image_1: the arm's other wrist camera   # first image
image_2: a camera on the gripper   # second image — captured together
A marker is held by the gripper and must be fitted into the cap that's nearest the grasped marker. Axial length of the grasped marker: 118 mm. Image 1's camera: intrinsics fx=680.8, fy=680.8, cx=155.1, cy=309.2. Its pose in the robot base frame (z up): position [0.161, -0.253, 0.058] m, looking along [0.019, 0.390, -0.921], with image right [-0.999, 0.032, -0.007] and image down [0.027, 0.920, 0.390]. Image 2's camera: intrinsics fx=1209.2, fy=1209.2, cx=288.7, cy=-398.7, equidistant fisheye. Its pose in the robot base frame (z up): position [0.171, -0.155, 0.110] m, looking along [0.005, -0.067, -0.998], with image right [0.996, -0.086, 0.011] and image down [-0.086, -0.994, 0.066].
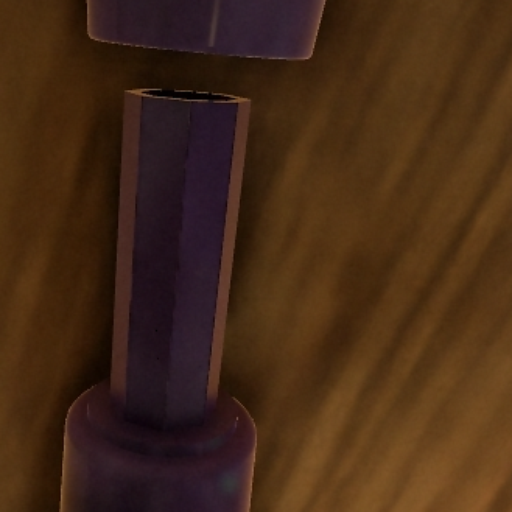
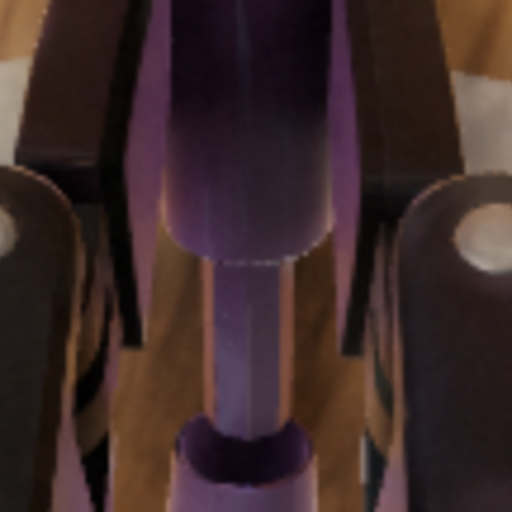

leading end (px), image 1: (188, 95)
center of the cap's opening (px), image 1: (199, 48)
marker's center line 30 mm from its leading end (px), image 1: (158, 451)
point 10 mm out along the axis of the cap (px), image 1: (183, 195)
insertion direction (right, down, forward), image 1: [0.09, -0.92, -0.39]
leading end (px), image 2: (248, 412)
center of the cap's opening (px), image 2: (244, 445)
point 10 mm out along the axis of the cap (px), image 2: (245, 379)
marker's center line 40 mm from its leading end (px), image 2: (248, 101)
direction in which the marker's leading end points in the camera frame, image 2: [-0.01, 1.00, 0.08]
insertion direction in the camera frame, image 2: [-0.03, 1.00, 0.07]
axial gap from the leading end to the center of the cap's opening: 3 mm
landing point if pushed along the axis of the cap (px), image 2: (247, 433)
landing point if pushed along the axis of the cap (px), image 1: (193, 46)
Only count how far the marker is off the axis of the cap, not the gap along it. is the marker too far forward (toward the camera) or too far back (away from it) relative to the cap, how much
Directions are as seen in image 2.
too far back, 2 mm
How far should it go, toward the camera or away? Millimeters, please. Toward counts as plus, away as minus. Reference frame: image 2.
+2 mm
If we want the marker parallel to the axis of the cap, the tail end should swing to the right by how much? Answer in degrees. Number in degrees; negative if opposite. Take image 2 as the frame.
1
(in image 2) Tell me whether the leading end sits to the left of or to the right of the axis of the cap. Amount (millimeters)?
0 mm
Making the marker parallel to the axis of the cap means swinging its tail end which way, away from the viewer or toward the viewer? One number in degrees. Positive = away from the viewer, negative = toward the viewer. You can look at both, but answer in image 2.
1
